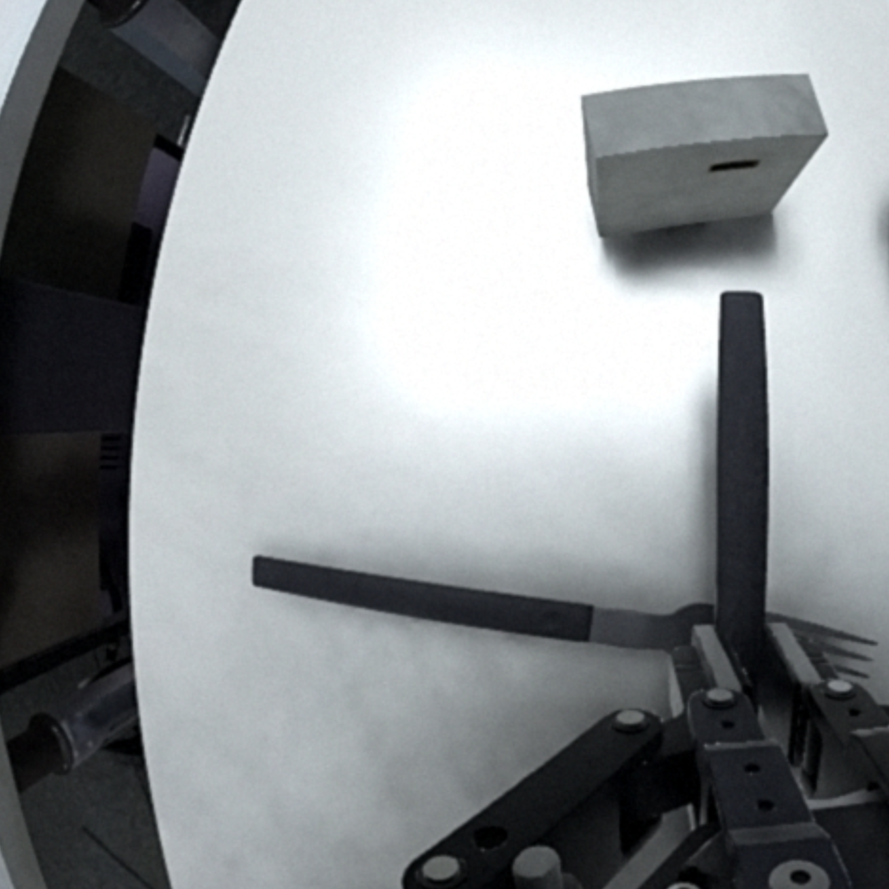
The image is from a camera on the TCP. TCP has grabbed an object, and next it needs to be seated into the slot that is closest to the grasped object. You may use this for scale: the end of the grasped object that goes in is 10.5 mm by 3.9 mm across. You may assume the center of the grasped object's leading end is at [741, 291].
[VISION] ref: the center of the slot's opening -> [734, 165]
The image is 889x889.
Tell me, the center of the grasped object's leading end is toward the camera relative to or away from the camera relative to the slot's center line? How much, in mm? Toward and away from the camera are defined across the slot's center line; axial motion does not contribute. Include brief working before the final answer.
Leading end at [741, 291], slot at [734, 165]
Gap along the axis ≈ 32.8 mm
Pushed straight in, it lands at [708, 162]
Its miss has a component of 8.4 px toward the camera
Scale that way ≈ 1.58 px/mm
Offset = 8.4 / 1.58 = 5.3 mm
=> 5.3 mm toward
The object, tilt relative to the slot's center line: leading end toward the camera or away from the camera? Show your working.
If it were straight, the object would be seen about 78° from end-on
It's seen about 86° from end-on
Its tail end leans 86 - 78 = 8° away from the camera, so its leading end points toward the camera
=> Toward
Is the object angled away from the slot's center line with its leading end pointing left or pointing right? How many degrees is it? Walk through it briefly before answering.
Leading end at [741, 291]
50 mm back along its center line: [741, 504]
If it were straight, that would be at [784, 507]
The difference has a component of 42.4 px left
At about 4.27 px/mm, that's 42.4 / 4.27 = 9.9 mm
Its tail end leans asin(9.9 / 50) = 11° that way, so its leading end points right
=> 11° right
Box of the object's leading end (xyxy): [719, 290, 762, 292]
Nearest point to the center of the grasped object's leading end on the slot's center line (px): [766, 290]
